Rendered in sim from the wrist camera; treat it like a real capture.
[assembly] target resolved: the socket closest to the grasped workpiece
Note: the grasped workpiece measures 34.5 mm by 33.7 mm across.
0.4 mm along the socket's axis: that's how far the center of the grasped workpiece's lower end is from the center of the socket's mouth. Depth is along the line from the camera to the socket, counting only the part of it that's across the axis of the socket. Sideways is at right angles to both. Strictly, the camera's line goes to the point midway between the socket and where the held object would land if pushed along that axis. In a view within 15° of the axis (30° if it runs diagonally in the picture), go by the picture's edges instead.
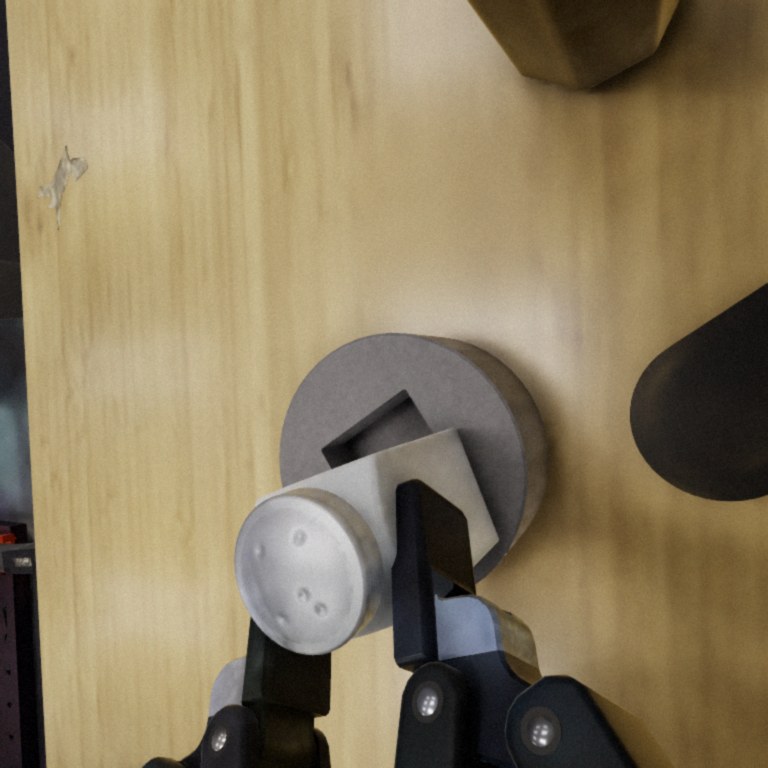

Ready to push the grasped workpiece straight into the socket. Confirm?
No. Roll the grasped workpiece 12 deg counterclockwise, as seen from its tail end. Move the grasped workpiece 12.8 mm up in the image and 6.4 mm farther from the camera. Then slide it straight in.

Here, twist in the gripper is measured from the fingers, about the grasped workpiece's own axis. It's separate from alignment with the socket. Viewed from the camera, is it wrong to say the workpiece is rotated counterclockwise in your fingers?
Yes

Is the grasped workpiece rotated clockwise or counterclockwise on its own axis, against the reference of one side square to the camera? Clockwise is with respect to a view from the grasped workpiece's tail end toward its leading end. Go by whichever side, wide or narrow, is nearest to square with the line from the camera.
Clockwise
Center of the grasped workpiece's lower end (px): (425, 500)
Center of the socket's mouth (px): (390, 468)
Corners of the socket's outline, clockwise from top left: (320, 449), (404, 388), (468, 490), (376, 547)
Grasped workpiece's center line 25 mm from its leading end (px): (387, 522)
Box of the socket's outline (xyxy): [320, 388, 468, 547]
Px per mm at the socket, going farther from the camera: 3.0
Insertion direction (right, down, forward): [0.43, -0.04, 0.90]
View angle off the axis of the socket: 27 deg
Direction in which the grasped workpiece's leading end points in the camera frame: [0.45, -0.05, 0.89]
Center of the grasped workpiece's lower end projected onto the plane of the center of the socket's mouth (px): (426, 499)
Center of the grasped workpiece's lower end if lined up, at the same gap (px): (389, 469)
